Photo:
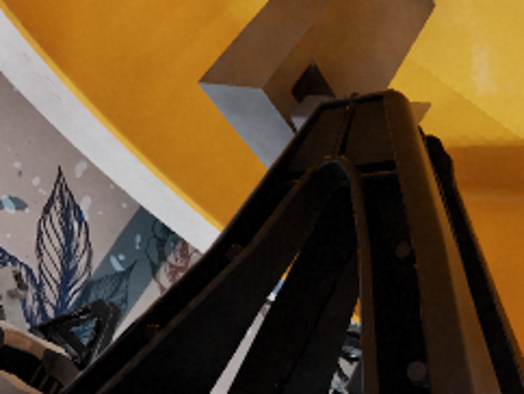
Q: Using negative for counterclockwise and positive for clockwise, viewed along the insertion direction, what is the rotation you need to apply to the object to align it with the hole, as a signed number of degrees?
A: -8°
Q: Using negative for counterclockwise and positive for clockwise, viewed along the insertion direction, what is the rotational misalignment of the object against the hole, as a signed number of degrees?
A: +8°
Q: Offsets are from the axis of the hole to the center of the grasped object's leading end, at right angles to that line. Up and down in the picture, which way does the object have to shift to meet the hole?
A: Up
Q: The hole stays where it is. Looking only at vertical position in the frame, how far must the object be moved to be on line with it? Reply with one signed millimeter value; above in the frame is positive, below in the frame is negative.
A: +5.7 mm
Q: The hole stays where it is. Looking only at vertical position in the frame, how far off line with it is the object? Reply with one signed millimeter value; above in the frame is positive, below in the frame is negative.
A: -5.7 mm
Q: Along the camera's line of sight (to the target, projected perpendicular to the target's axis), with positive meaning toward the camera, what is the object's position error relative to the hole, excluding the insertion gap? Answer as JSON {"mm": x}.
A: {"mm": 2.7}
